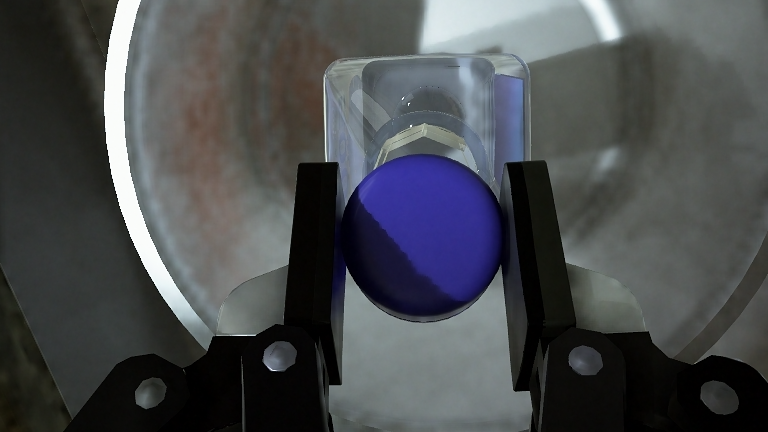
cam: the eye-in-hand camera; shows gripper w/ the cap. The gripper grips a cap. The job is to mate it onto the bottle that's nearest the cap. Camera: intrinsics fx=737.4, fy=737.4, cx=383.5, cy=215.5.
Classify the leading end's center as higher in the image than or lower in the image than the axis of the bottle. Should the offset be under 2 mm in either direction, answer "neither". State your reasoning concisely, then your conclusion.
Leading end at [422, 247], bottle at [424, 188]
Gap along the axis ≈ 11.0 mm
Pushed straight on, it lands at [423, 235]
Its miss has a component of 47.4 px toward the bottom of the picture
Scale that way ≈ 4.36 px/mm
Offset = 47.4 / 4.36 = 10.9 mm
=> lower
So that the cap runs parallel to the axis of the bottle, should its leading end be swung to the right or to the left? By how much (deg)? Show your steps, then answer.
Leading end at [422, 247]
20 mm back along its center line: [422, 232]
If it were straight, that would be at [421, 274]
The difference has a component of 0.8 px to the right
At about 5.41 px/mm, that's 0.8 / 5.41 = 0.1 mm
Its back end leans asin(0.1 / 20) = 0° that way
=> 0 degrees
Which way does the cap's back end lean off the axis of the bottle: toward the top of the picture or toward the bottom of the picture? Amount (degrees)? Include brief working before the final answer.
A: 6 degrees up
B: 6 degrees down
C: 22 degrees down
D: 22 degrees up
Leading end at [422, 247]
20 mm back along its center line: [422, 232]
If it were straight, that would be at [421, 274]
The difference has a component of 40.0 px toward the top of the picture
At about 5.23 px/mm, that's 40.0 / 5.23 = 7.6 mm
Its back end leans asin(7.6 / 20) = 22° that way, so its leading end points toward the bottom of the picture
=> D
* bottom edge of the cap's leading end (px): [421, 323]
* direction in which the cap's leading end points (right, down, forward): [0.05, 0.18, 0.98]
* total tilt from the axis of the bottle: 23 degrees
